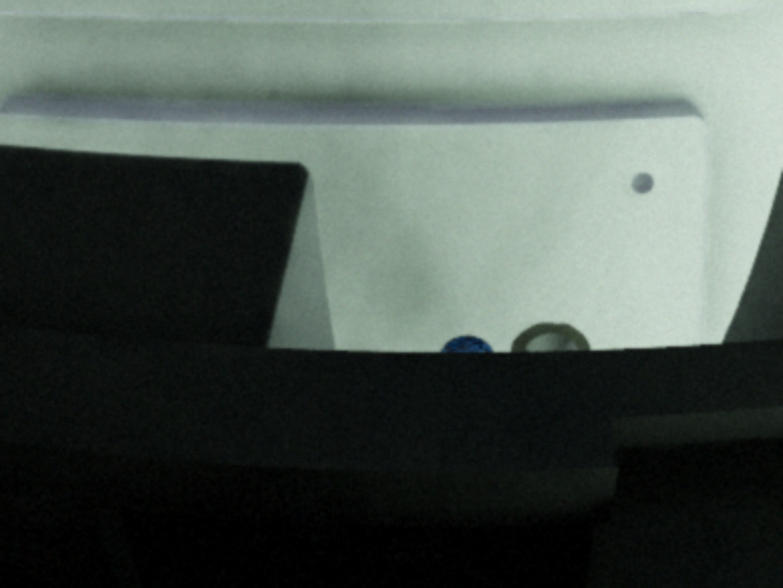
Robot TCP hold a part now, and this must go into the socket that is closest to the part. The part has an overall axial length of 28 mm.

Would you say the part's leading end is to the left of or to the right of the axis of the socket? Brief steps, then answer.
Leading end at (466, 361), socket at (550, 358)
Gap along the axis ≈ 13.6 mm
Pushed straight in, it lands at (464, 323)
Its miss has a component of 80.8 px left
Scale that way ≈ 6.51 px/mm
Offset = 80.8 / 6.51 = 12.4 mm
Answer: Left
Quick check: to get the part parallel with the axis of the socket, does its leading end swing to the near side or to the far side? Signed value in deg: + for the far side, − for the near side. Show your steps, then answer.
If it were straight, the part would be seen about 26° from end-on
It's seen about 14° from end-on
Its rear end leans 26 - 14 = 12° to the near side, so its leading end points to the far side
Answer: -12
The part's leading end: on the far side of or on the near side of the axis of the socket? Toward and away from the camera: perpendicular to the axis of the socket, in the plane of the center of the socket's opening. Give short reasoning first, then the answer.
Leading end at (466, 361), socket at (550, 358)
Gap along the axis ≈ 13.6 mm
Pushed straight in, it lands at (464, 323)
Its miss has a component of 44.6 px to the near side
Scale that way ≈ 5.65 px/mm
Offset = 44.6 / 5.65 = 7.9 mm
Answer: Near side
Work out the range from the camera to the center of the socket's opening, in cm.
20.0 cm
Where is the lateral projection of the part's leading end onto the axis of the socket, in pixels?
(558, 397)
